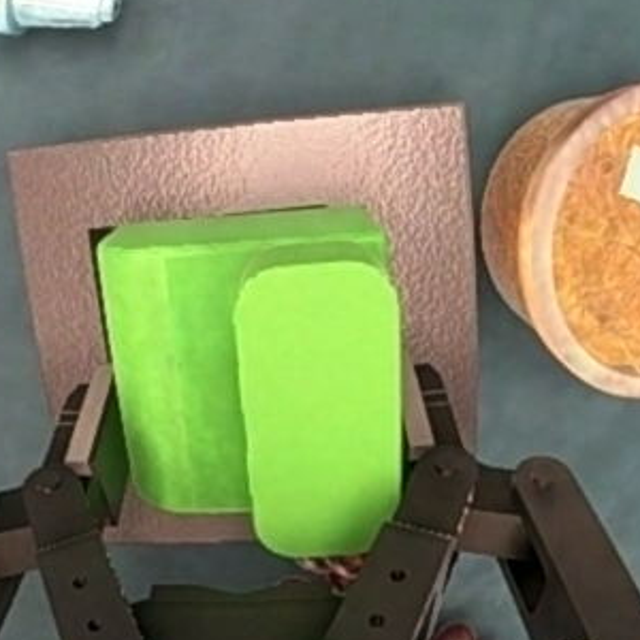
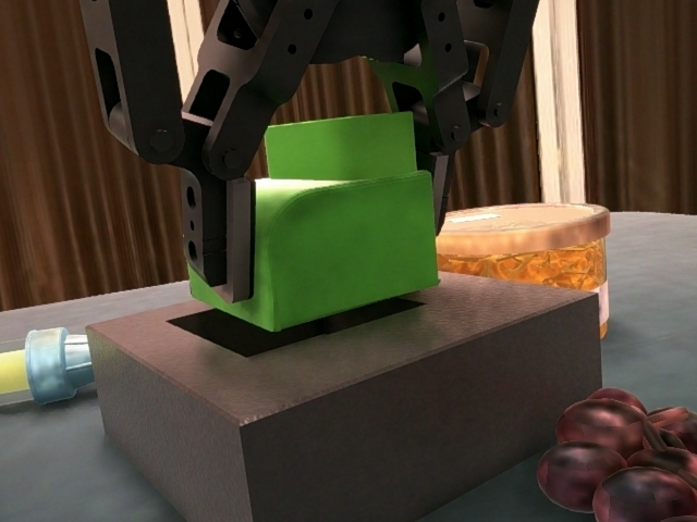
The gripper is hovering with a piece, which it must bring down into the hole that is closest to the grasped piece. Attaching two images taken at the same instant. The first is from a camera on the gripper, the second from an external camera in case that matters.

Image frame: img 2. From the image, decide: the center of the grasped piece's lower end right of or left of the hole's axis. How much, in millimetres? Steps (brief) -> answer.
Leading end at (311, 291), hole at (291, 312)
Gap along the axis ≈ 5.1 mm
Pushed straight in, it lands at (313, 305)
Its miss has a component of 22.5 px right
Scale that way ≈ 2.95 px/mm
Offset = 22.5 / 2.95 = 7.6 mm
=> right, 7.6 mm
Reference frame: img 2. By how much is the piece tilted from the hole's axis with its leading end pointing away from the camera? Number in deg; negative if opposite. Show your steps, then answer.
If it were straight, the piece would be seen about 78° from end-on
It's seen about 76° from end-on
Its tail end leans 78 - 76 = 2° toward the camera, so its leading end points away from the camera
=> 2
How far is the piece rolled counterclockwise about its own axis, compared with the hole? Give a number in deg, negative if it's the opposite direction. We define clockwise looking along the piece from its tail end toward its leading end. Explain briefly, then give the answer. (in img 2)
Across its leading end, its midline runs from (227, 312) to (383, 272)
Matched to the hole, that would run from (228, 313) to (382, 272)
So it's rolled about 1° clockwise
=> -1
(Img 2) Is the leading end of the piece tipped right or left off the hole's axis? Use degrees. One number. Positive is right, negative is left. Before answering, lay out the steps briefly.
Leading end at (311, 291)
50 mm back along its center line: (295, 144)
If it were straight, that would be at (293, 144)
The difference has a component of 1.6 px right
At about 3.05 px/mm, that's 1.6 / 3.05 = 0.5 mm
Its tail end leans asin(0.5 / 50) = 1° that way, so its leading end points left
=> -1
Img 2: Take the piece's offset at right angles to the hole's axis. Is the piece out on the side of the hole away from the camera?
Yes
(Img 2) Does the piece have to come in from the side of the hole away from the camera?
Yes
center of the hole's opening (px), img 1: (218, 334)
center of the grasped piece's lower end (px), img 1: (252, 332)
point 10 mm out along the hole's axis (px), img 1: (214, 345)
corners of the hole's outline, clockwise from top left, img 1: (87, 228), (327, 204), (345, 431), (123, 446)
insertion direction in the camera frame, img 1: [0.06, -0.16, 0.98]
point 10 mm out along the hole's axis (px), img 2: (287, 283)
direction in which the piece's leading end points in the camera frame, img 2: [0.09, 0.97, 0.20]
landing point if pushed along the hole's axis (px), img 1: (253, 326)
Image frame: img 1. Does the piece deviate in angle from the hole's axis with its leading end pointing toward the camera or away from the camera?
toward
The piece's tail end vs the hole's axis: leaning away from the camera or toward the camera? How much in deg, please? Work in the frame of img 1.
away, 2°
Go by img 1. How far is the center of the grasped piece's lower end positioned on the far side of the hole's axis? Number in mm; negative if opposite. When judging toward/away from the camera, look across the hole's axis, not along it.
-4.5
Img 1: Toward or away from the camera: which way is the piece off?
Toward the camera
